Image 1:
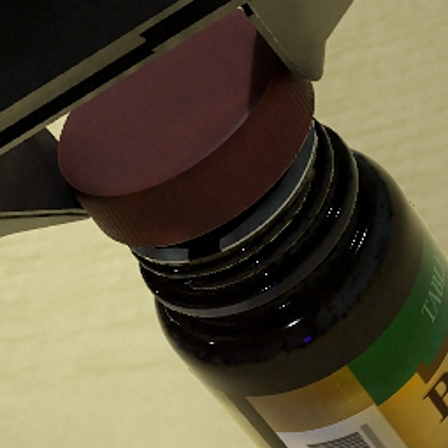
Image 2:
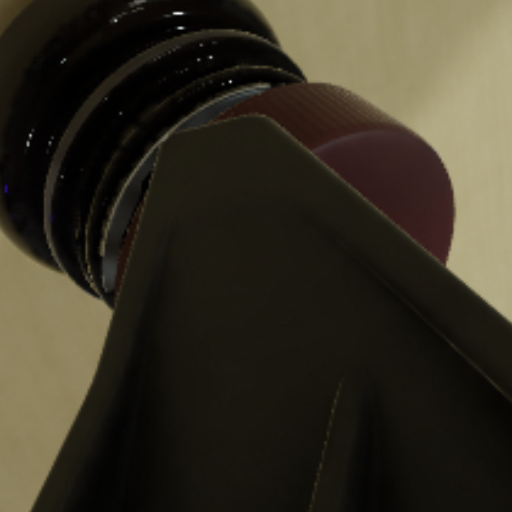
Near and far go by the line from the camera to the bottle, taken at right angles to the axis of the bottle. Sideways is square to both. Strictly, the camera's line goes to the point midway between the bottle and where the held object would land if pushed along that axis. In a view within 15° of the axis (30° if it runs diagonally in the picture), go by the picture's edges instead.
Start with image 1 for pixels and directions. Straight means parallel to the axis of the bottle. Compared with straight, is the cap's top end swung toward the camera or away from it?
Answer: The top end is swung away from the camera.

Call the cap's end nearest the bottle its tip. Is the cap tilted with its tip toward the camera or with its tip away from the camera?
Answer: It's tilted 3.0° with its tip toward the camera.

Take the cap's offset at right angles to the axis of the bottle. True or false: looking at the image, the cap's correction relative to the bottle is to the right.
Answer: False

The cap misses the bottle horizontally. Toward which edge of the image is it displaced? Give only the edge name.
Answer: right
